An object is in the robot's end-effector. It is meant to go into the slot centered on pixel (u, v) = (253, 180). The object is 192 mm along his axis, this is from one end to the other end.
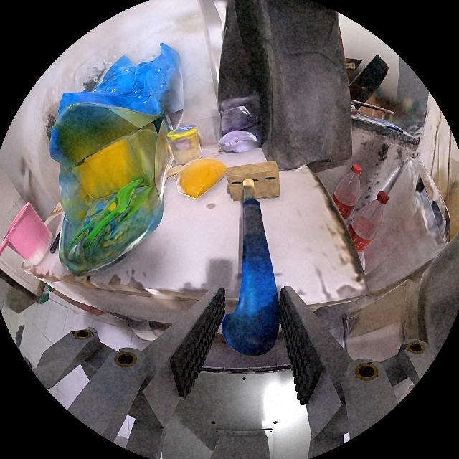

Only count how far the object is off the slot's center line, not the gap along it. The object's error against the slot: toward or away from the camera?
Toward

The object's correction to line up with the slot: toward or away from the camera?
Away

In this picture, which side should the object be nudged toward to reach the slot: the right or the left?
It should be nudged toward the right.

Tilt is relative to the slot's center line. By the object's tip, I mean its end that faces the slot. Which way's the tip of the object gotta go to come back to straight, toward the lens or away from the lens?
Toward

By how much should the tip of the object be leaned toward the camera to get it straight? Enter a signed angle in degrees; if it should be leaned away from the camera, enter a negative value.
3°

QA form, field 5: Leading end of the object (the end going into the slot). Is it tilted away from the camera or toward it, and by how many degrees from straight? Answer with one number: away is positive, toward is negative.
3°
